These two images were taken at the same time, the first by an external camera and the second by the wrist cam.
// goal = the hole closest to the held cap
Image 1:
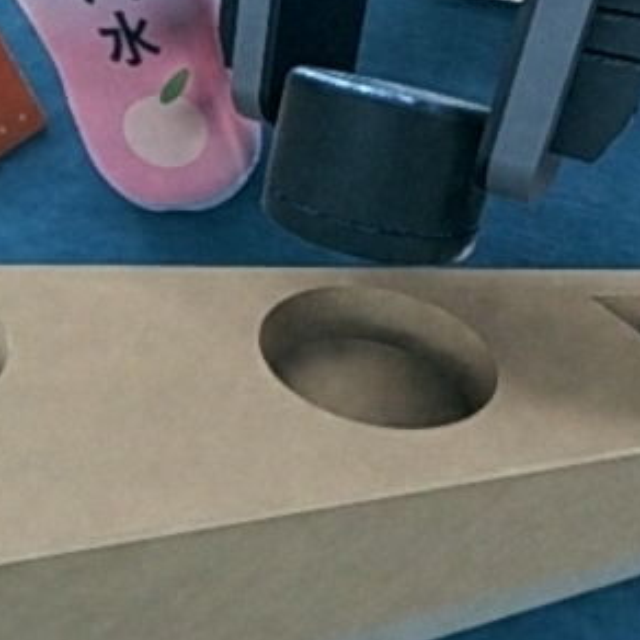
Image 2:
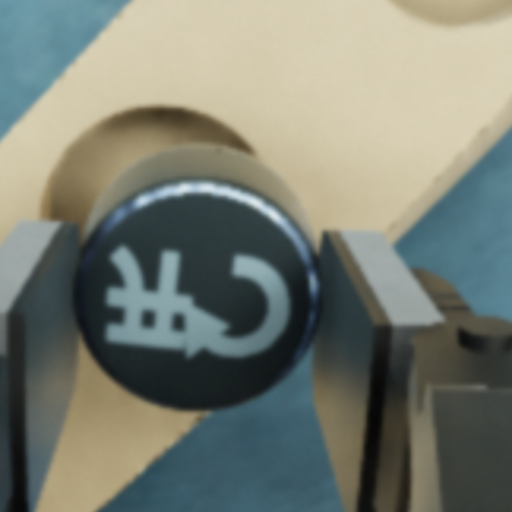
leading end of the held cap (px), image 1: (368, 222)
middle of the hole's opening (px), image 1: (379, 343)
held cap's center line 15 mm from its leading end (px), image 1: (391, 118)
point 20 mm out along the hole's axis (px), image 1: (406, 221)
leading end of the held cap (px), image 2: (198, 256)
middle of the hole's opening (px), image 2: (159, 226)
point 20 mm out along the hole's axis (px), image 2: (155, 257)
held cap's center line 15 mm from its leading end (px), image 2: (198, 292)
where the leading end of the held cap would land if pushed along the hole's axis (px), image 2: (197, 227)
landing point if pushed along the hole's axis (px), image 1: (348, 328)
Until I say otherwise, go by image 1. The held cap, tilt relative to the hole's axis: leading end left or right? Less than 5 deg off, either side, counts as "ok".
ok
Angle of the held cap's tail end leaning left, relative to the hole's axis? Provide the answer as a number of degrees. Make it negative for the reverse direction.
-2
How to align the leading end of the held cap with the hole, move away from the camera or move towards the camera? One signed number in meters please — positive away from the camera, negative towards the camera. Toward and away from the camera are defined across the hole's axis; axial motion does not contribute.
-0.0023
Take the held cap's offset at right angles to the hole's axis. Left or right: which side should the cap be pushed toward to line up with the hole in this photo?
right
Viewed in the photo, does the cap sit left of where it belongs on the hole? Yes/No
Yes
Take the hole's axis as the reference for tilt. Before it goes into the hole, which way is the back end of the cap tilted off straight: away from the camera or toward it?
The back end is tilted 3° away from the camera.
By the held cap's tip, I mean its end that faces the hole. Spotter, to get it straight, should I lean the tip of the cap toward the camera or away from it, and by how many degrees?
Away from the camera, 3°
